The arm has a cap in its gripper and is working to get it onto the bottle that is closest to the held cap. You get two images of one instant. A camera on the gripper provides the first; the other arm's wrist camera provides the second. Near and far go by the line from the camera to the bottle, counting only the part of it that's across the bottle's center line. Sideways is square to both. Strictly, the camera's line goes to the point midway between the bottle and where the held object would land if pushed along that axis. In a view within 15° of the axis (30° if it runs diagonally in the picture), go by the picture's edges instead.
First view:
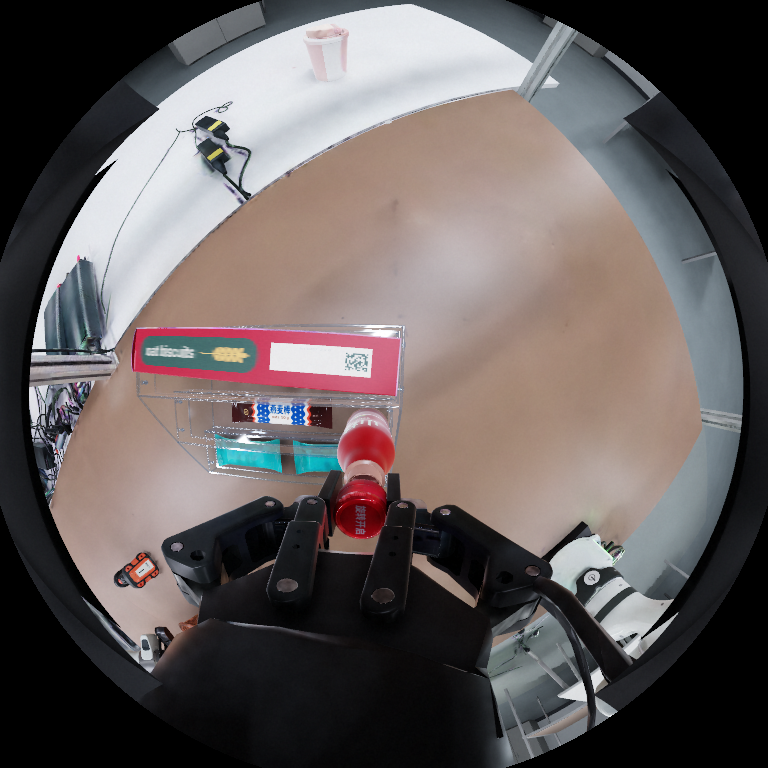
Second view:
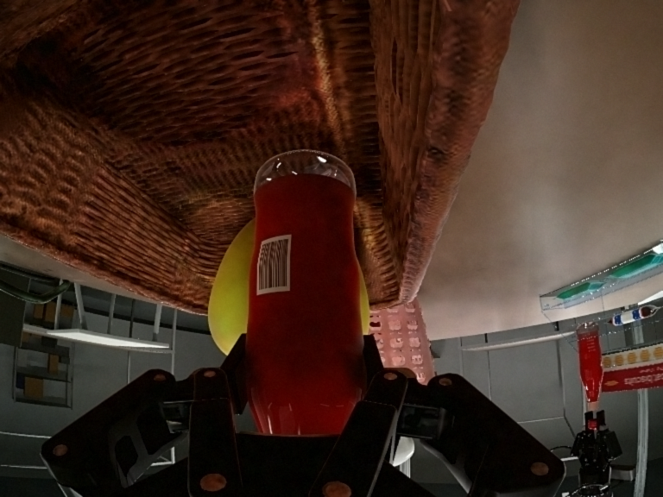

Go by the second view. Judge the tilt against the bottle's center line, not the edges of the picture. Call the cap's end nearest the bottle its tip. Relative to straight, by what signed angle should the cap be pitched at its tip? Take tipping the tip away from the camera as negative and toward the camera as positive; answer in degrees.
+3°
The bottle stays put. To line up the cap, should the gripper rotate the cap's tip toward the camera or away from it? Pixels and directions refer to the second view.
Rotate the tip 3° toward the camera.
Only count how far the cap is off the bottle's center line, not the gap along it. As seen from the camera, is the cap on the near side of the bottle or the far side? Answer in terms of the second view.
far
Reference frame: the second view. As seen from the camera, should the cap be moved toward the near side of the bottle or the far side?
near
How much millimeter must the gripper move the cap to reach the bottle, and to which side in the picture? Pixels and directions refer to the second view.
3 mm to the left
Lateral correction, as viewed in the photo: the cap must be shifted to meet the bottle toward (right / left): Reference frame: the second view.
Left
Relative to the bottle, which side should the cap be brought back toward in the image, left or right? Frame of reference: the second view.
Left
